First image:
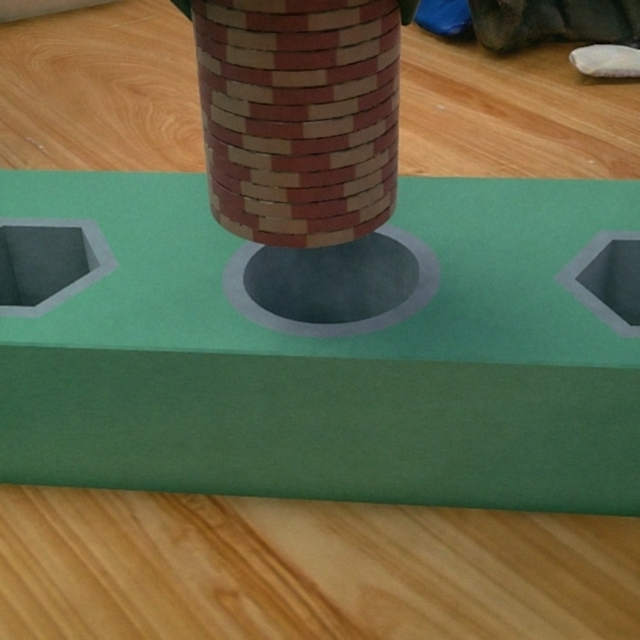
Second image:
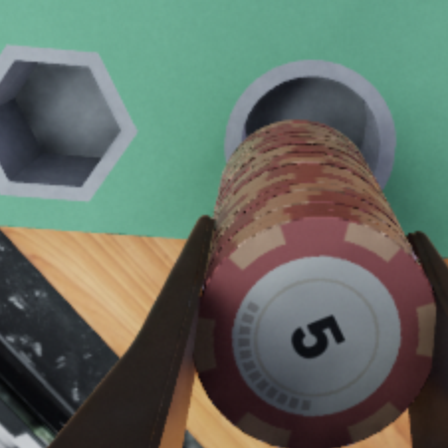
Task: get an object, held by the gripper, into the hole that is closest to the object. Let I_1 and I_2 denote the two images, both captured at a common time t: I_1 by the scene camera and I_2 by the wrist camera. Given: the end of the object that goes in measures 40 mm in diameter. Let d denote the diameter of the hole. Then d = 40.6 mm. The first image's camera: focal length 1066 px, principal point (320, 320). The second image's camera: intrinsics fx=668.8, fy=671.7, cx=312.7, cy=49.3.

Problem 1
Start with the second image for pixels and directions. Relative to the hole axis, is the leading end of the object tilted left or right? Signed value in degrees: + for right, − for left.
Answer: -1

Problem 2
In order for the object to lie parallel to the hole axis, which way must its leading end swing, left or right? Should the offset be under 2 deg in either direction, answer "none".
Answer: none

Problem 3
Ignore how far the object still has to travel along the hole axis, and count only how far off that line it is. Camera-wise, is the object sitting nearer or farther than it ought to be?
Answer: farther

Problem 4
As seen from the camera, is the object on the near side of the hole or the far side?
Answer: far

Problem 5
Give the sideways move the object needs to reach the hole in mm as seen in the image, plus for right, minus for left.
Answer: +6 mm

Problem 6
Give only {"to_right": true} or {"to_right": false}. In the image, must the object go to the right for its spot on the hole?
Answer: {"to_right": true}
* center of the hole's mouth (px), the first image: (331, 272)
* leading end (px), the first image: (304, 200)
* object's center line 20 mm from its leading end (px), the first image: (300, 111)
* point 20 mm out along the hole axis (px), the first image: (328, 194)
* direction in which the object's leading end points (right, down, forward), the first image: [0.02, 0.82, 0.57]
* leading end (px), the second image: (296, 195)
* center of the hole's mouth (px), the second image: (310, 146)
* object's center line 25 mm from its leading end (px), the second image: (302, 233)
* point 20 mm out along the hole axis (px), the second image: (315, 167)
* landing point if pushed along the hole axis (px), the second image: (293, 168)
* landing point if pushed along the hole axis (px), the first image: (309, 288)
